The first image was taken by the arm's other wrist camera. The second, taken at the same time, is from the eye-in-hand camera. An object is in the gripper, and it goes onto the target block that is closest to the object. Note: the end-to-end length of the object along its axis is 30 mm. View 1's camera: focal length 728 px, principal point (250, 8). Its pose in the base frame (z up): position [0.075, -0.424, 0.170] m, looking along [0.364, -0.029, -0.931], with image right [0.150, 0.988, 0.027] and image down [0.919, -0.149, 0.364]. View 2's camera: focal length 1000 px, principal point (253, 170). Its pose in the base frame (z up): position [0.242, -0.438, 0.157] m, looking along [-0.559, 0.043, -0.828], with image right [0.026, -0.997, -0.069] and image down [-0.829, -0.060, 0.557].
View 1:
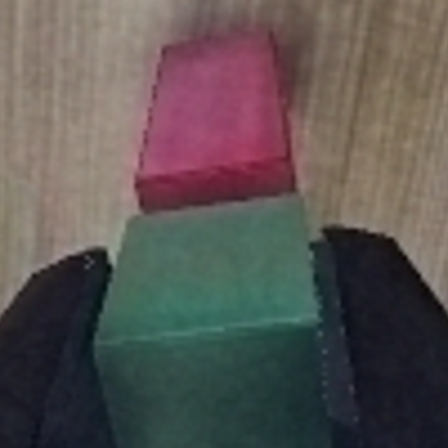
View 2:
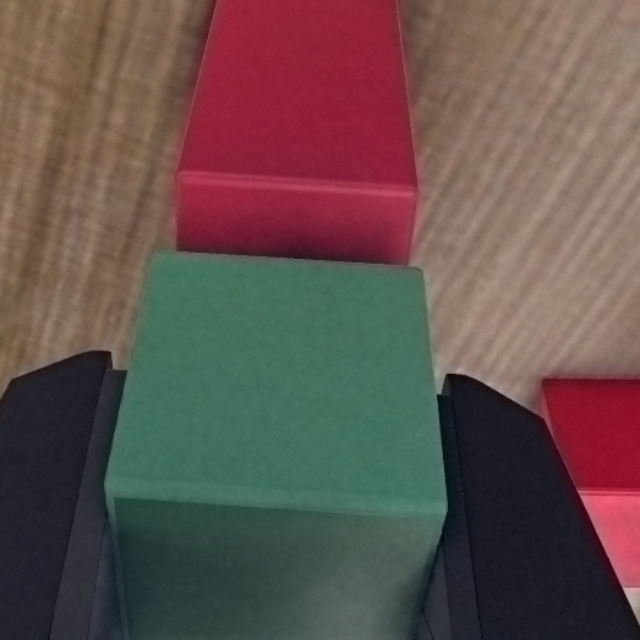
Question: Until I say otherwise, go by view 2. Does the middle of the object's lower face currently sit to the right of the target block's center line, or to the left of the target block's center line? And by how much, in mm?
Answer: 0.6 mm left
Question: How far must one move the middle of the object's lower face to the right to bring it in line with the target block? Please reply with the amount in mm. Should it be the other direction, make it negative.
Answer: +0.6
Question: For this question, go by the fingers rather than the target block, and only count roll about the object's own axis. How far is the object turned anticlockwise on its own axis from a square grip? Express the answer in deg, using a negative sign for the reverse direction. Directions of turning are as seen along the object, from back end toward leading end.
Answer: +1
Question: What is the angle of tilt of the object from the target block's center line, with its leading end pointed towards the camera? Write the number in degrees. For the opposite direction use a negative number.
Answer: +5
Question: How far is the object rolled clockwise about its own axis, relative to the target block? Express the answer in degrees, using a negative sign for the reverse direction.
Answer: 0
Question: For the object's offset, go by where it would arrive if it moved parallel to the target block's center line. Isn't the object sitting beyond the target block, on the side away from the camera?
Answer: Yes
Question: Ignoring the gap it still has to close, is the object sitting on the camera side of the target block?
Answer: No
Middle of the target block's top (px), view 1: (225, 238)
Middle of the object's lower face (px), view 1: (228, 277)
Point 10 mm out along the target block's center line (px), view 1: (225, 277)
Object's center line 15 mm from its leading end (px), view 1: (225, 341)
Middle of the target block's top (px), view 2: (290, 278)
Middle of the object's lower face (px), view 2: (281, 345)
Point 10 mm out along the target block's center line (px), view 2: (287, 333)
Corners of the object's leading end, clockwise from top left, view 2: (151, 245), (425, 262), (393, 431), (160, 415)
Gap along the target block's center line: 11.1 mm
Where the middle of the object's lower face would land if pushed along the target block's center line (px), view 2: (285, 283)
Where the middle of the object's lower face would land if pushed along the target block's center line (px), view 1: (228, 234)
